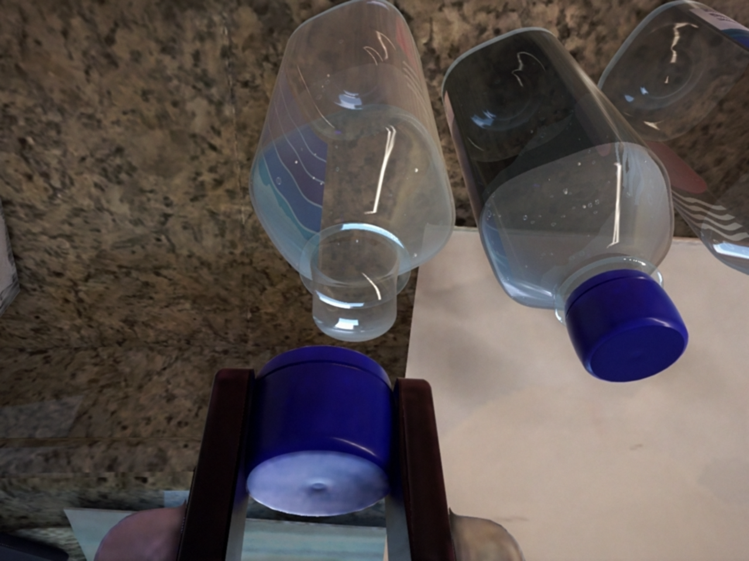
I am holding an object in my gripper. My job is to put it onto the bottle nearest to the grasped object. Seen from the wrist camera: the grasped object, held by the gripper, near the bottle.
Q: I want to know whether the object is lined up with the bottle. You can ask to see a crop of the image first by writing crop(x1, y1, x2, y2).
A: crop(180, 120, 560, 500)
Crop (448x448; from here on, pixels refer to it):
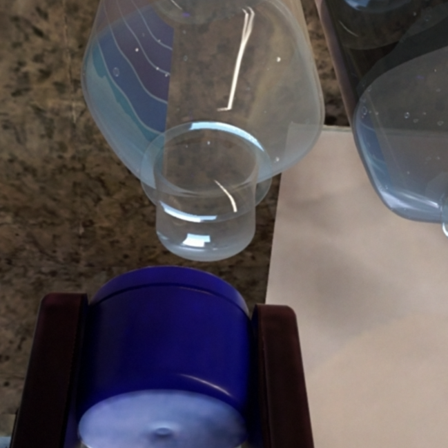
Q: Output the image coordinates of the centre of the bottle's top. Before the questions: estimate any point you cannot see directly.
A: (205, 229)
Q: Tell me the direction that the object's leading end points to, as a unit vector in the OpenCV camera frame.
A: [-0.03, -0.68, 0.73]
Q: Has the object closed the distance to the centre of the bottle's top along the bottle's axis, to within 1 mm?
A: No
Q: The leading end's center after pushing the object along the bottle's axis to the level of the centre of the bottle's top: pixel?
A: (175, 196)
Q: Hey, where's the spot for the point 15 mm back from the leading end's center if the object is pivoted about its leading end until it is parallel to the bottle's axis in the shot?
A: (164, 391)
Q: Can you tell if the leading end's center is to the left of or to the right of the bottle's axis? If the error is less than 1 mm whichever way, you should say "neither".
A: Left
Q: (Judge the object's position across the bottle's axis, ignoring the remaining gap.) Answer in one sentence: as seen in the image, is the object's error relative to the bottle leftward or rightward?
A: Its error is leftward.
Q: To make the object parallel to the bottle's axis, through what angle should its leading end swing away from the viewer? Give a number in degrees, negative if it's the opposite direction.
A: 0
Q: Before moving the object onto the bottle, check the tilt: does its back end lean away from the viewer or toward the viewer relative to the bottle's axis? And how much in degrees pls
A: 0°
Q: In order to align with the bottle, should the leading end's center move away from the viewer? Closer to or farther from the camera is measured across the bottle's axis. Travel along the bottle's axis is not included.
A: Yes
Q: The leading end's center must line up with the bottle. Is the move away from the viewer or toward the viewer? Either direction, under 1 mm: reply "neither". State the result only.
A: Away
